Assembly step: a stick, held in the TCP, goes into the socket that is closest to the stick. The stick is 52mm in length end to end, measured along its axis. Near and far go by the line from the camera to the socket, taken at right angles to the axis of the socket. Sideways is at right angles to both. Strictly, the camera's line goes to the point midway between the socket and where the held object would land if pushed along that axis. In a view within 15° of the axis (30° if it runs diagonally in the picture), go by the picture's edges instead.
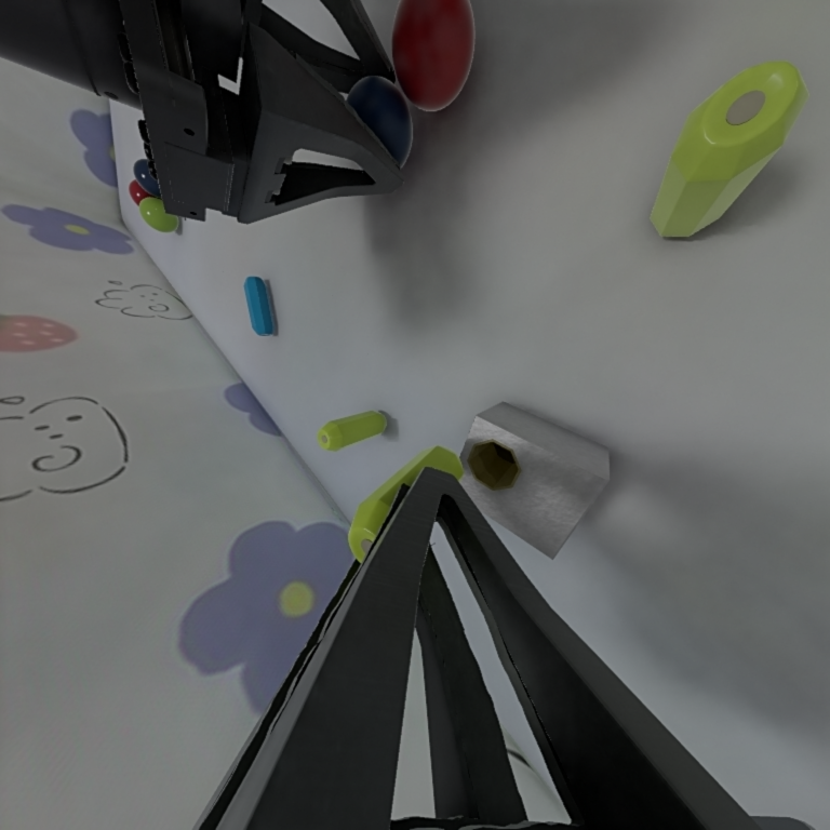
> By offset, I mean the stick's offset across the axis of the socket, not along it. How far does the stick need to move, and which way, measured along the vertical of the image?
13 mm toward the bottom

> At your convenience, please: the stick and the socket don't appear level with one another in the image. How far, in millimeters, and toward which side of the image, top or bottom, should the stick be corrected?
Toward the bottom, 13 mm

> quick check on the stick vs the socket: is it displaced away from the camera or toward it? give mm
away from the camera, 7 mm

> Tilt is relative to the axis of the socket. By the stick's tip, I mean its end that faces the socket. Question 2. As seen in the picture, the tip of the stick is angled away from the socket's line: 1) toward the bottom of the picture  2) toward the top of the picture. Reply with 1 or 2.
2

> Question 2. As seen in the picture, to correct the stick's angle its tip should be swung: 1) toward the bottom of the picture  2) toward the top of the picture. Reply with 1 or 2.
1
